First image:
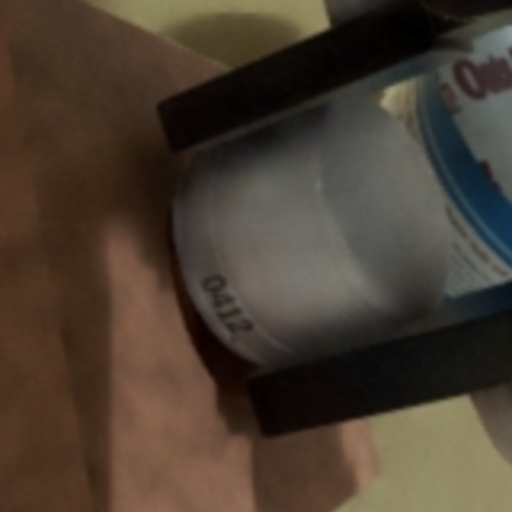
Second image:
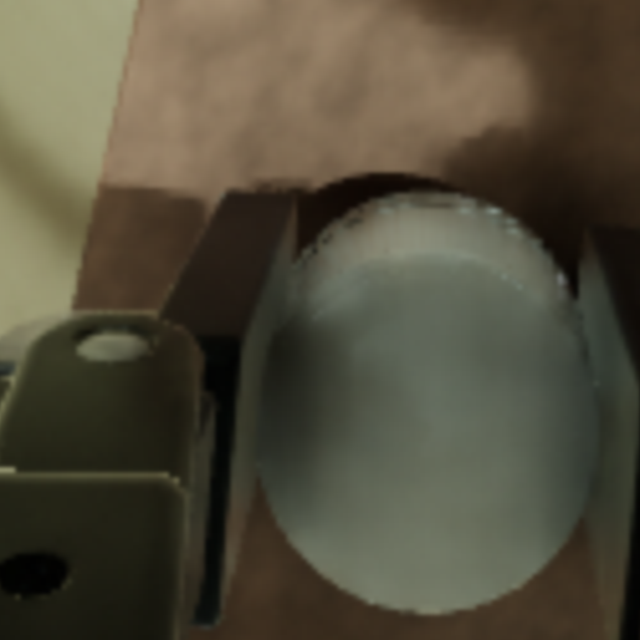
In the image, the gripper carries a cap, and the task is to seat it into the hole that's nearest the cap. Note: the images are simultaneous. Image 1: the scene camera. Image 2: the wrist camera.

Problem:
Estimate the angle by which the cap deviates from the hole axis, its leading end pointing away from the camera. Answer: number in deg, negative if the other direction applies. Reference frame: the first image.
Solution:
17
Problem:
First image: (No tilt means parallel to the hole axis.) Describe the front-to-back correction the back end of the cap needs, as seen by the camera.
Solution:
Leaning away from the camera
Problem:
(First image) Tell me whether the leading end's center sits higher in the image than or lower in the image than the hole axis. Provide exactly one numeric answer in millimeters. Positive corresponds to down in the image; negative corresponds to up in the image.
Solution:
-4.0
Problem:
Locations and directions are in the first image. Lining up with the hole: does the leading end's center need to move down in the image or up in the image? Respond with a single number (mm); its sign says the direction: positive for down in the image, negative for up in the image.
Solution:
4.0
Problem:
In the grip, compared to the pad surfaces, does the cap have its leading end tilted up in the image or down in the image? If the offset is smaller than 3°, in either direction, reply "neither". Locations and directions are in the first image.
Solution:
neither
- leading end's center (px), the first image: (253, 246)
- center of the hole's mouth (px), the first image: (226, 285)
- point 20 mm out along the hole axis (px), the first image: (356, 245)
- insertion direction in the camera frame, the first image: [-0.87, 0.35, 0.33]
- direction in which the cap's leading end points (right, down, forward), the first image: [-0.72, 0.37, 0.58]
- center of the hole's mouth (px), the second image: (392, 317)
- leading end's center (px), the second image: (427, 352)
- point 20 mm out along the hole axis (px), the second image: (377, 435)
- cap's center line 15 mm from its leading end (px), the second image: (426, 399)
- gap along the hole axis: 5.6 mm
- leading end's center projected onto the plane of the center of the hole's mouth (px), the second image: (429, 322)
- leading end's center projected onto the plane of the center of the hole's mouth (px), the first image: (218, 257)
